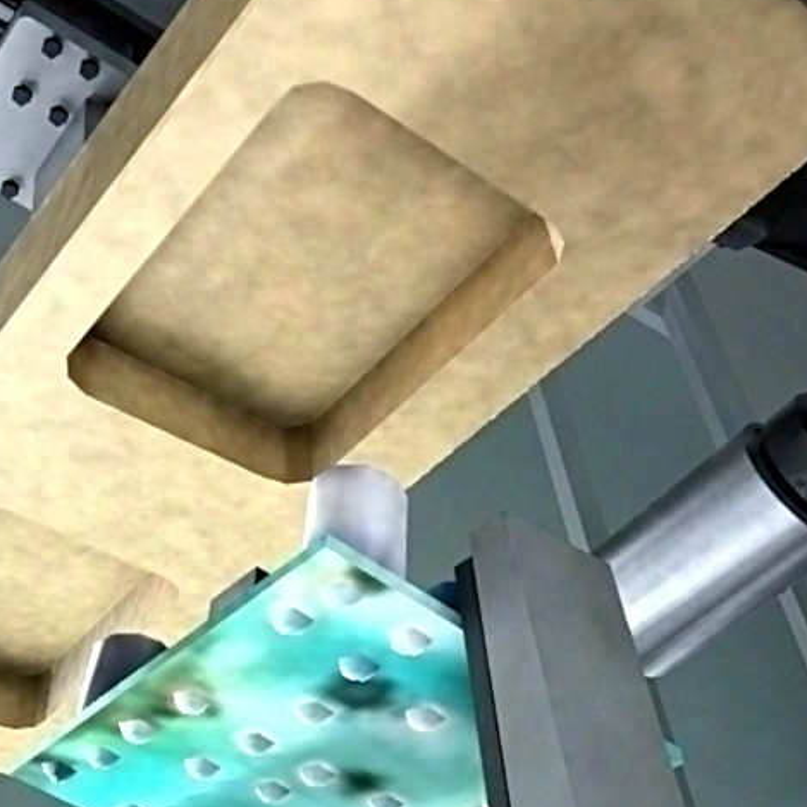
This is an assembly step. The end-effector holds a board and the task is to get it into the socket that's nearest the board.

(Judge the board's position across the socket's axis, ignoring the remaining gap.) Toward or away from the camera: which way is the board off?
Away from the camera

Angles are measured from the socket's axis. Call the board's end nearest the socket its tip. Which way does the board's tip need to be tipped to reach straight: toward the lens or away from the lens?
Toward the lens, by 2°.

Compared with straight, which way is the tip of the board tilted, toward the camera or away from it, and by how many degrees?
Away from the camera, 2°

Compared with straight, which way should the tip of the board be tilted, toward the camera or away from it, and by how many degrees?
Toward the camera, 2°

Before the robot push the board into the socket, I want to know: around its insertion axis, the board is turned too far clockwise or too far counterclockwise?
Too far clockwise

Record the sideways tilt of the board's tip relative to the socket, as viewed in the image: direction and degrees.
Right, 7°

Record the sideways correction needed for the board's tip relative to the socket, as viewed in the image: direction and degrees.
Left, 7°

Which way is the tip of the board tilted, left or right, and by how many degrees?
Right, 7 degrees
